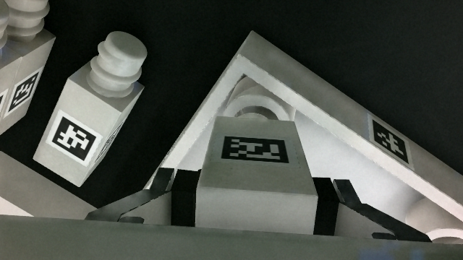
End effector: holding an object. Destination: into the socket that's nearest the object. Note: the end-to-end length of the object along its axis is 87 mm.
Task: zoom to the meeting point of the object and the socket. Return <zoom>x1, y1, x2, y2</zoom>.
<zoom>110, 10, 360, 260</zoom>
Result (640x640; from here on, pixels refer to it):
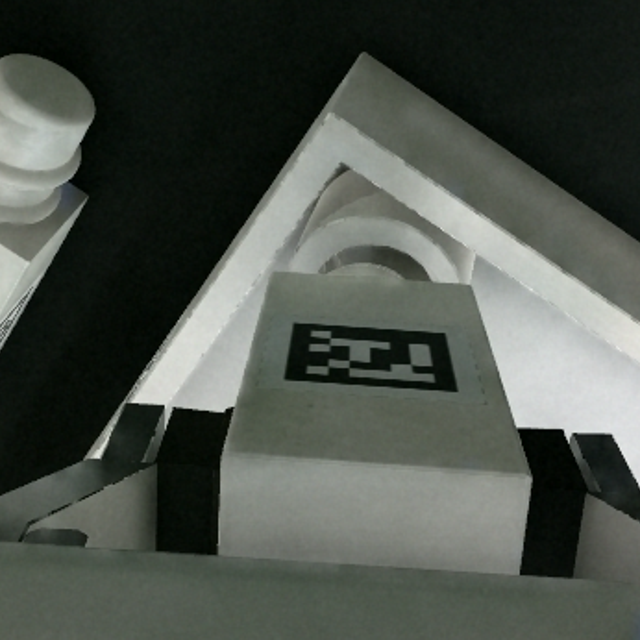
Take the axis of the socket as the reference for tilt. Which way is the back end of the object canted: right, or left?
It's canted right.
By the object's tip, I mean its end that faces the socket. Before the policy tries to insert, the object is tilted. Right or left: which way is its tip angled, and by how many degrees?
Left, 6 degrees
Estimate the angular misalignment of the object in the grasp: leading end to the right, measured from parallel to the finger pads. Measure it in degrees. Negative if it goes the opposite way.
1
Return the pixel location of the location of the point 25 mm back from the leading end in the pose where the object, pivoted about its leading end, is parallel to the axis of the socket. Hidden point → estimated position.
(335, 399)
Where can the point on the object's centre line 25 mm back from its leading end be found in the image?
(363, 369)
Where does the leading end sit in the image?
(363, 316)
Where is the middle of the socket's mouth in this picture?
(377, 304)
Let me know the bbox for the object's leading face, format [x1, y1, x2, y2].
[306, 261, 421, 369]
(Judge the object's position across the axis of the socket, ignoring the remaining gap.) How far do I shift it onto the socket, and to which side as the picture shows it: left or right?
1.6 mm to the right
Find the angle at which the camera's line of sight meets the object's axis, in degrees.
19
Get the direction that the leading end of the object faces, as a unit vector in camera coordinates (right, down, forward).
[0.04, -0.31, 0.95]
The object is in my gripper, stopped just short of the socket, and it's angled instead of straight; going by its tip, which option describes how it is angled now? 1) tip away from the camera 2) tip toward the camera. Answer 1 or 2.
1
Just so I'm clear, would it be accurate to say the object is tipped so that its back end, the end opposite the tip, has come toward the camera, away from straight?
Yes
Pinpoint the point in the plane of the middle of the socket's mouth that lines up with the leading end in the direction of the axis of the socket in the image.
(368, 302)
